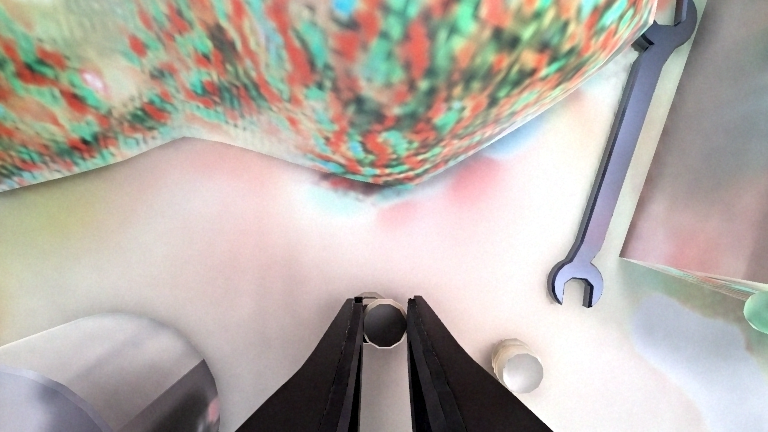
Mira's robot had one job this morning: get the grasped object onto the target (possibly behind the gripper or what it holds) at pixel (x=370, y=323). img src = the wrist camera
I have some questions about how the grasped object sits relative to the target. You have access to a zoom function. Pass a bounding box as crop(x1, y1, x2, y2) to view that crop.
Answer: crop(320, 250, 460, 390)
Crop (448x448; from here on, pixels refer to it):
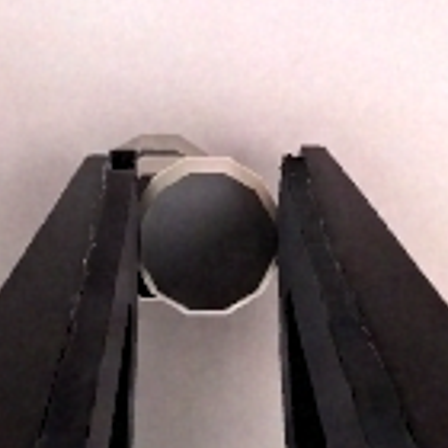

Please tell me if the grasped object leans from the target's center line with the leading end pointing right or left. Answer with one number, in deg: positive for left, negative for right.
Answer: 0

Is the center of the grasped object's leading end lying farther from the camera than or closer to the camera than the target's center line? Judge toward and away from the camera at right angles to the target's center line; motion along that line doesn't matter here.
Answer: Closer

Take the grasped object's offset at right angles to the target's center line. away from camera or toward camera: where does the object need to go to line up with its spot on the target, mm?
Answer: away from camera, 1.9 mm
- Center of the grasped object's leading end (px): (206, 228)
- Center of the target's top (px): (161, 235)
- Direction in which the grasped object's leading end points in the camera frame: [-0.02, 0.08, 1.00]
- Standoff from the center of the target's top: 2.9 mm
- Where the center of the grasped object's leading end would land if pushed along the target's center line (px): (206, 218)
